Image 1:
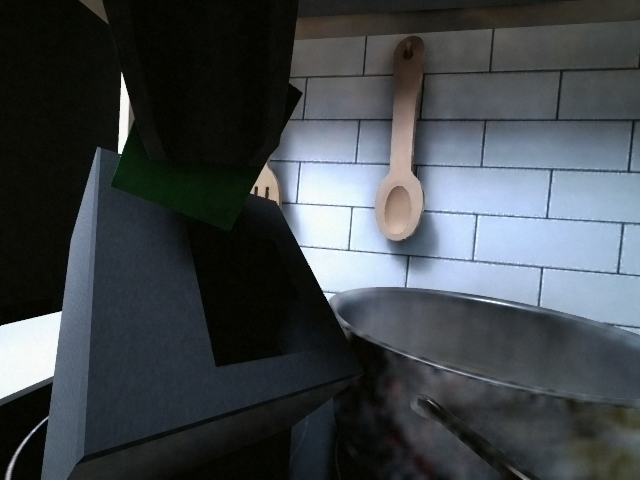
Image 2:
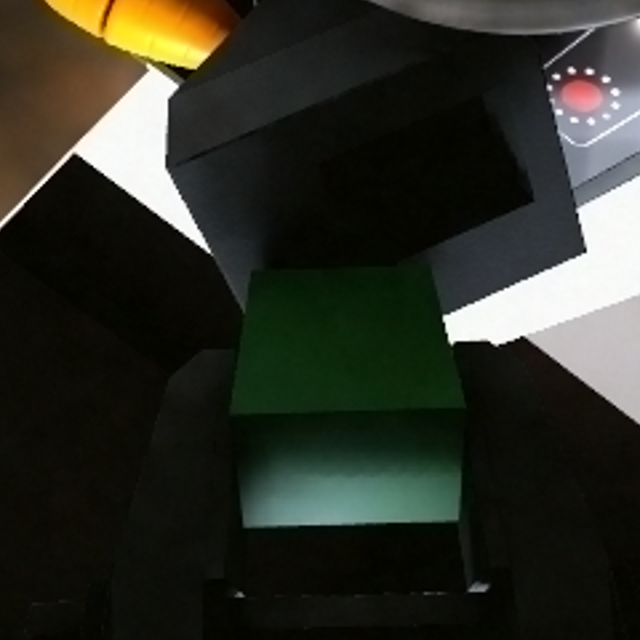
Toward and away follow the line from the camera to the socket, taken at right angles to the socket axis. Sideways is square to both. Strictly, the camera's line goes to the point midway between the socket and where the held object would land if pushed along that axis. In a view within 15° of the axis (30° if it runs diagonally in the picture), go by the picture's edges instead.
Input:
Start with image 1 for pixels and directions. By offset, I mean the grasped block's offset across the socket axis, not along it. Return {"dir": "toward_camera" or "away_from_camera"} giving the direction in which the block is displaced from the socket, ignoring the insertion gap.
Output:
{"dir": "away_from_camera"}
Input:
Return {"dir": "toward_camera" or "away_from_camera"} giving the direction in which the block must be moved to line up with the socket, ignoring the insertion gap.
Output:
{"dir": "toward_camera"}
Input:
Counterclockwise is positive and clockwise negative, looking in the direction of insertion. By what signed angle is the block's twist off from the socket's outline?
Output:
-18°
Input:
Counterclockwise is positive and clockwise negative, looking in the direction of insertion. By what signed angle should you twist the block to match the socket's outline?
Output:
+18°
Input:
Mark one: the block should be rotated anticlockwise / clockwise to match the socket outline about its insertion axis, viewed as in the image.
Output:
anticlockwise
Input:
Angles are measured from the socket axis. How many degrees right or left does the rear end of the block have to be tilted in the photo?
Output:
3° right.
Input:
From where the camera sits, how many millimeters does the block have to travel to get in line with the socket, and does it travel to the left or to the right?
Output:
30 mm, to the right
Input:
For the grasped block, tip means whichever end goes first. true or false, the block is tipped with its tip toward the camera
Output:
true
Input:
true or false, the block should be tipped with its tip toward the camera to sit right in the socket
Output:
false
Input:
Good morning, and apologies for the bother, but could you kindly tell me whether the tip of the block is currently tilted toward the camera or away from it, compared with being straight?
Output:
Toward
